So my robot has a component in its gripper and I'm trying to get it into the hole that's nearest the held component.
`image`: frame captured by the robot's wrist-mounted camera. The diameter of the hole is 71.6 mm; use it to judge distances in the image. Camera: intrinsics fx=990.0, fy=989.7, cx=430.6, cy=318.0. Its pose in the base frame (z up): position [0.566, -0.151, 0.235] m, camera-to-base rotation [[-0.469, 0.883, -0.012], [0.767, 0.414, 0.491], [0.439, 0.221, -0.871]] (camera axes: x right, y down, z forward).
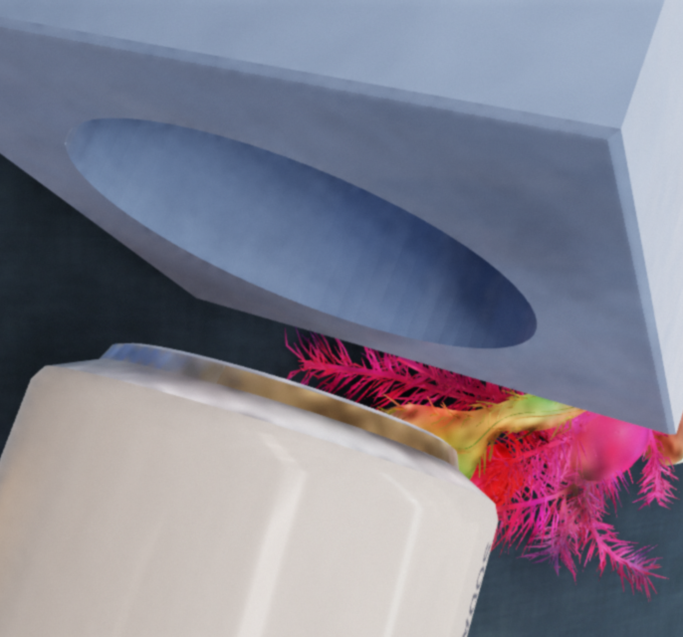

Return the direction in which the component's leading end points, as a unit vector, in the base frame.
[-0.96, -0.07, -0.27]
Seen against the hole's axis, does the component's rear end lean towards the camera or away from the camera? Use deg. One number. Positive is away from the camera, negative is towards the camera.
+1.1
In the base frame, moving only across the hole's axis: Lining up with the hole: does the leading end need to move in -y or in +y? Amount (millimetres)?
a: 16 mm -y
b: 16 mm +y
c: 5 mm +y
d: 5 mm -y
d
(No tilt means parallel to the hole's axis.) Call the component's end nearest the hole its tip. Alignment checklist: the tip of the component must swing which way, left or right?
right
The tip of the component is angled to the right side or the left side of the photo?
It is angled to the left side.
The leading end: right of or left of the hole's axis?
right
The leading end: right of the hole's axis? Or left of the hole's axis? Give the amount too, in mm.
6 mm right
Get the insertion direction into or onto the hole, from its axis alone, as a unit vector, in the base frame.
[-0.97, 0.00, -0.26]
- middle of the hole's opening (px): (303, 251)
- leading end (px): (288, 399)
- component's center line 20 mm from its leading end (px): (242, 538)
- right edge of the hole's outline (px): (525, 341)
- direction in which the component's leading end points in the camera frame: [0.28, -0.94, 0.21]
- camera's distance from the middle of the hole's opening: 14.7 cm
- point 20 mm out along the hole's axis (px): (251, 377)
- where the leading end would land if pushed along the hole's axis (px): (342, 264)
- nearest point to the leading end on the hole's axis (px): (248, 384)
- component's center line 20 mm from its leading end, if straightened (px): (233, 535)
